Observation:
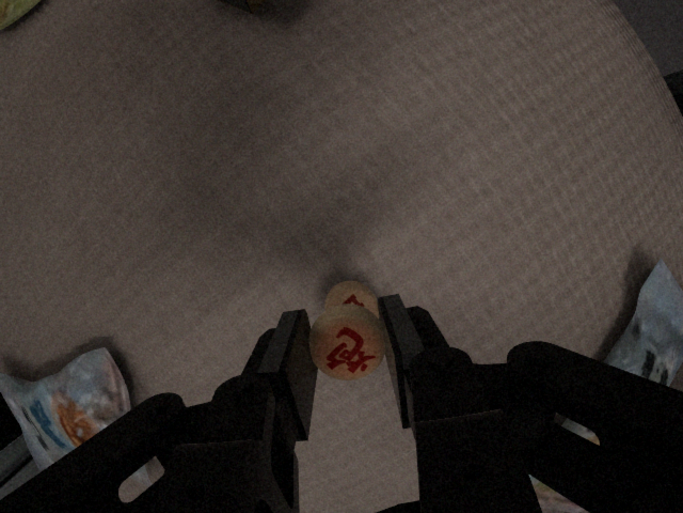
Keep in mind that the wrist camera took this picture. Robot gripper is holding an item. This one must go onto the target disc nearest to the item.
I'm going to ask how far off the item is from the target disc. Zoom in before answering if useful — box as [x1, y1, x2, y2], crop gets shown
[240, 220, 430, 410]
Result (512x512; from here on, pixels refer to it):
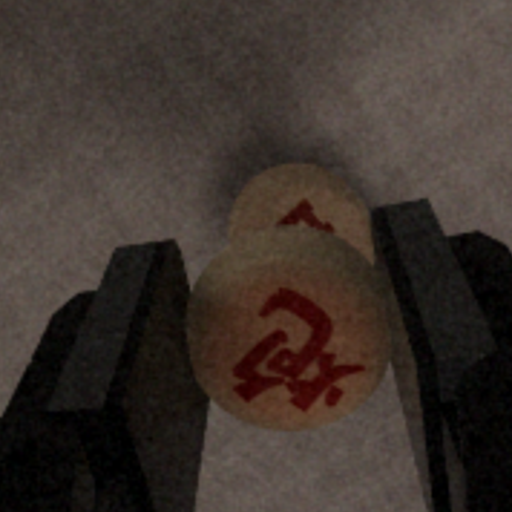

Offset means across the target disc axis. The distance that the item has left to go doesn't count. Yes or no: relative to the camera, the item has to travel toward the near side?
No

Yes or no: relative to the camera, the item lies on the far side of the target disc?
No

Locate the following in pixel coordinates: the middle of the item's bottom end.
(289, 309)

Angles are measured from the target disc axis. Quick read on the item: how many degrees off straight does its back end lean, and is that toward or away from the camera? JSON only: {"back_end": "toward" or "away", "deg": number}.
{"back_end": "away", "deg": 5}

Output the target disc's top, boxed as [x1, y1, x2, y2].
[232, 187, 374, 321]

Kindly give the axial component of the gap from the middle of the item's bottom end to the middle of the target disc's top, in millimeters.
36

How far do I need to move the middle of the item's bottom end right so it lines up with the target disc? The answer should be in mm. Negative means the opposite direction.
2

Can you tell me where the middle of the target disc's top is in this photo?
(303, 255)

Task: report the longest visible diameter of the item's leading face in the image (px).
190

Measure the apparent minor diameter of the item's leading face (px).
168

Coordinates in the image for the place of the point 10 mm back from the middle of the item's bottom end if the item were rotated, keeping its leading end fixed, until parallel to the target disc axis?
(289, 341)

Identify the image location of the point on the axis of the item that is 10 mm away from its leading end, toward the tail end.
(289, 348)

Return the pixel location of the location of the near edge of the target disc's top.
(301, 186)

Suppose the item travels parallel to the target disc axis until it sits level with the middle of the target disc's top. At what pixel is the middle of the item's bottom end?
(289, 227)
